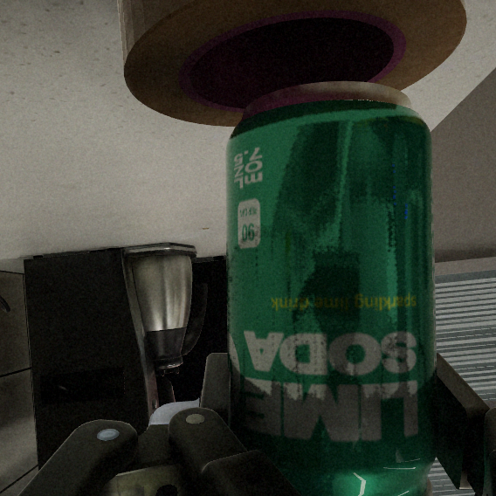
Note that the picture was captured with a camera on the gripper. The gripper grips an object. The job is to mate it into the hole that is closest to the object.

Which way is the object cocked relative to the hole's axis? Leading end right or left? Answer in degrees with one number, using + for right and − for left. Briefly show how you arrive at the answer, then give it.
Leading end at (324, 111)
50 mm back along its center line: (327, 286)
If it were straight, that would be at (344, 285)
The difference has a component of 16.7 px left
At about 3.6 px/mm, that's 16.7 / 3.6 = 4.6 mm
Its back end leans asin(4.6 / 50) = 5° that way, so its leading end points right
=> 5
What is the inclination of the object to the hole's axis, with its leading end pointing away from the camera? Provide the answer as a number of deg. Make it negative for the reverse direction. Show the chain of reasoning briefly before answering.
If it were straight, the object would be seen about 71° from end-on
It's seen about 72° from end-on
Its back end leans 72 - 71 = 1° away from the camera, so its leading end points toward the camera
=> -1
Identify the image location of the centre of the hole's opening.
(289, 71)
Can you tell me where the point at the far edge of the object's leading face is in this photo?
(325, 134)
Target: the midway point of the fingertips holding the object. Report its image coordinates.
(319, 374)
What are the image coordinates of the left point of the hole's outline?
(192, 88)
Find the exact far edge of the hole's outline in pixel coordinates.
(295, 106)
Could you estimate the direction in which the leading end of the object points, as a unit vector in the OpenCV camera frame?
[-0.01, -1.00, 0.02]
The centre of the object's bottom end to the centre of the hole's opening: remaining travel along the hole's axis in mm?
13.5 mm
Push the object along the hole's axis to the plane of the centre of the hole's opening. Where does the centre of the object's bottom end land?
(319, 65)
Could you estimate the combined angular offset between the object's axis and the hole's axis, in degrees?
5°
